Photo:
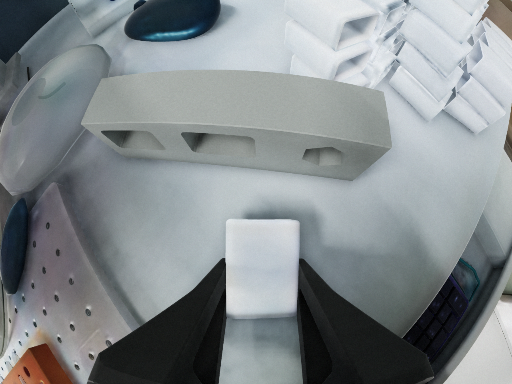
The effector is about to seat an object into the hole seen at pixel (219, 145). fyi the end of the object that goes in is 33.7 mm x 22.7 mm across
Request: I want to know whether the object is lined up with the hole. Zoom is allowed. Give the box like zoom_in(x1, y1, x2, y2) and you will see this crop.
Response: zoom_in(130, 120, 380, 370)
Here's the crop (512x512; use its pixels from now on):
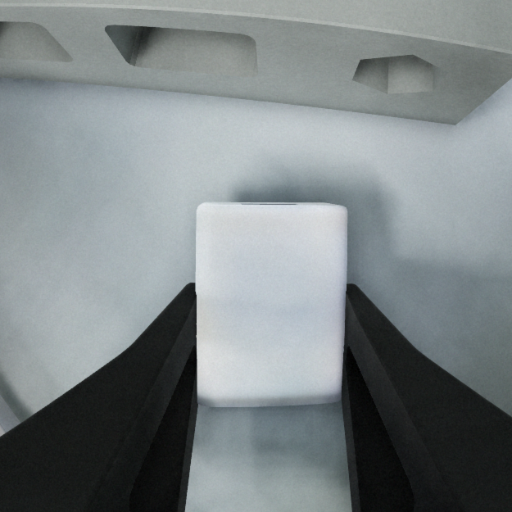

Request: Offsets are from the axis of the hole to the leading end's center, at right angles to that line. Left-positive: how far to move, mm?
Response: 25 mm

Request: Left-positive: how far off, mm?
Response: -25 mm

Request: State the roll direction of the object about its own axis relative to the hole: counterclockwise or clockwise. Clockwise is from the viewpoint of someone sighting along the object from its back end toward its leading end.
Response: Clockwise

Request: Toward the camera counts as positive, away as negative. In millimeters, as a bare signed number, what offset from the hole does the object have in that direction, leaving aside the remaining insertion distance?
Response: -5

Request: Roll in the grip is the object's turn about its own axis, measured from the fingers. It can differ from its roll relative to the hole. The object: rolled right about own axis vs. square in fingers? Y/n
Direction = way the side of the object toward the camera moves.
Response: Yes

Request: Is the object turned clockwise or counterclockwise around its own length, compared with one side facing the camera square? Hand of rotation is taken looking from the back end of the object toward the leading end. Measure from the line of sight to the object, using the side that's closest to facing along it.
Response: Clockwise

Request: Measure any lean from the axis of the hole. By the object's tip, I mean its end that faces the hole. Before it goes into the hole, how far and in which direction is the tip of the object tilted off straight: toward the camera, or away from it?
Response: 9° toward the camera

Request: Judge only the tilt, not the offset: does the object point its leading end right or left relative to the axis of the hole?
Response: Left

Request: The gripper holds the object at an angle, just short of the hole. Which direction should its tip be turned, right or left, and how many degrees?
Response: Right, 8 degrees

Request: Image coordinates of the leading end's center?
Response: (269, 204)

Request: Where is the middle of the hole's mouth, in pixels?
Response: (184, 52)

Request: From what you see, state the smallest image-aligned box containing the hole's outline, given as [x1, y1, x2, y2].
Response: [100, 24, 258, 78]

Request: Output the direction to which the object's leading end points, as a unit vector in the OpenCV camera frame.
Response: [0.01, -1.00, 0.08]

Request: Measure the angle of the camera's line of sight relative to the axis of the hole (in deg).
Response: 66

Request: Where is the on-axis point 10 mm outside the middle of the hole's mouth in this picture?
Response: (176, 90)

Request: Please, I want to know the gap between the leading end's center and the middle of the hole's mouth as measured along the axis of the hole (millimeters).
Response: 32

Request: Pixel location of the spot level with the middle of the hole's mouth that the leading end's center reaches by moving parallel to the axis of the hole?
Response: (285, 76)

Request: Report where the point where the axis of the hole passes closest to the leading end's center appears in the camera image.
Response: (159, 184)
